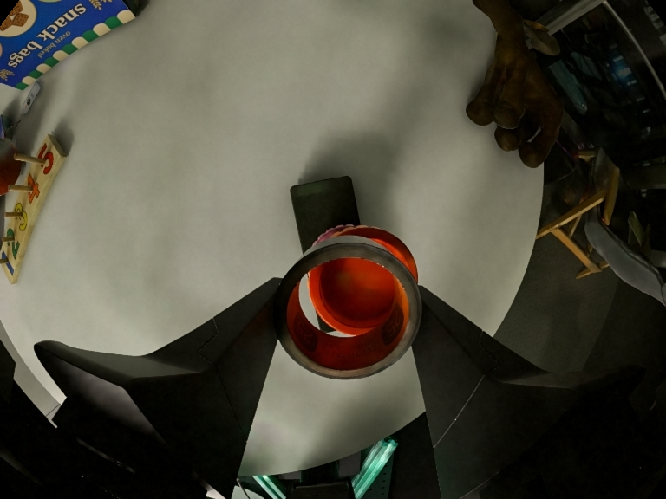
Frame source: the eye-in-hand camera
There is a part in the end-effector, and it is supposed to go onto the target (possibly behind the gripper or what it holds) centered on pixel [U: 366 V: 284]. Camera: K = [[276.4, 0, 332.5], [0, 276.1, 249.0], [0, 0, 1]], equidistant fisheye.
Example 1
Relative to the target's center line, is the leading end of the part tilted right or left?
right
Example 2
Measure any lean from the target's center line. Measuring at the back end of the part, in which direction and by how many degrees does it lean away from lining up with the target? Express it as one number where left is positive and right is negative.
+7°
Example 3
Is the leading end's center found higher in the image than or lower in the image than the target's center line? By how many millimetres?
0.7 mm lower
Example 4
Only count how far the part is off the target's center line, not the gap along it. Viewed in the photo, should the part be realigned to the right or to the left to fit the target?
Right
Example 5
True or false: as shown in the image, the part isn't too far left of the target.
False
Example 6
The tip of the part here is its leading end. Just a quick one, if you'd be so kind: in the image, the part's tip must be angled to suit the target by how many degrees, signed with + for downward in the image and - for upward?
+2°
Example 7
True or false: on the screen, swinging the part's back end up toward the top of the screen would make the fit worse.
False
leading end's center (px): [346, 293]
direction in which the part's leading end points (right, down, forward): [0.02, -0.14, 0.99]
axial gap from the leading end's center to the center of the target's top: 11.7 mm
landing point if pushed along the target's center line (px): [342, 286]
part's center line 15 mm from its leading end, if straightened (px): [353, 305]
